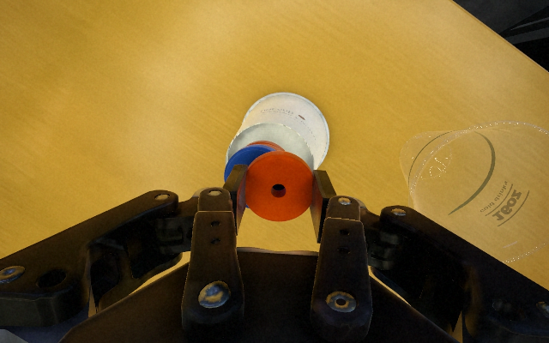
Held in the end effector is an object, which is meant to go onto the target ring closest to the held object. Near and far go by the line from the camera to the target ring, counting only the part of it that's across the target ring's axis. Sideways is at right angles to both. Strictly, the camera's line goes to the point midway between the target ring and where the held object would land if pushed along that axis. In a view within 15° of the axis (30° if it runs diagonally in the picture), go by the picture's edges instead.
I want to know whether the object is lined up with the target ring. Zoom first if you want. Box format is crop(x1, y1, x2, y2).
crop(170, 90, 350, 270)
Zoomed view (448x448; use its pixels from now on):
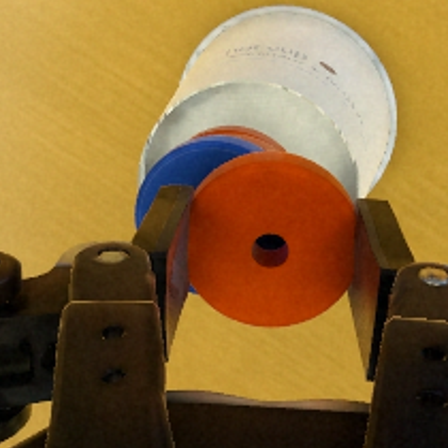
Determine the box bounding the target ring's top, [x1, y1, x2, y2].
[133, 144, 294, 299]
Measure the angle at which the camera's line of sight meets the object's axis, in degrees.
24°
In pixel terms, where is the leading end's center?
[271, 231]
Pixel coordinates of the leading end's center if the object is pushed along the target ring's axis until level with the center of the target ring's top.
[273, 224]
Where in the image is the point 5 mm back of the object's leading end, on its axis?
[270, 241]
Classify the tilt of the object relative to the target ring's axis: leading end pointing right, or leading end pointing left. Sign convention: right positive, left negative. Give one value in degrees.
-7
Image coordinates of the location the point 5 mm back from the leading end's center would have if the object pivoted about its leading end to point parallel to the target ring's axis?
[268, 239]
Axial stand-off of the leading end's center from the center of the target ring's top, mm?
5 mm
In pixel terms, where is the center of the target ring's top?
[213, 224]
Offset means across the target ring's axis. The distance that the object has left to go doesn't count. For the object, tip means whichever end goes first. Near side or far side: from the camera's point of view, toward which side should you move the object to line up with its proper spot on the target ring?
Far side
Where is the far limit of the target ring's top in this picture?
[182, 292]
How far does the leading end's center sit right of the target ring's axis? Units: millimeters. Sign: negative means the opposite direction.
12
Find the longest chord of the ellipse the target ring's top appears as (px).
165 px
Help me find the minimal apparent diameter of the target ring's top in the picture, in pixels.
151 px
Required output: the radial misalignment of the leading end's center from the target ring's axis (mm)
14 mm
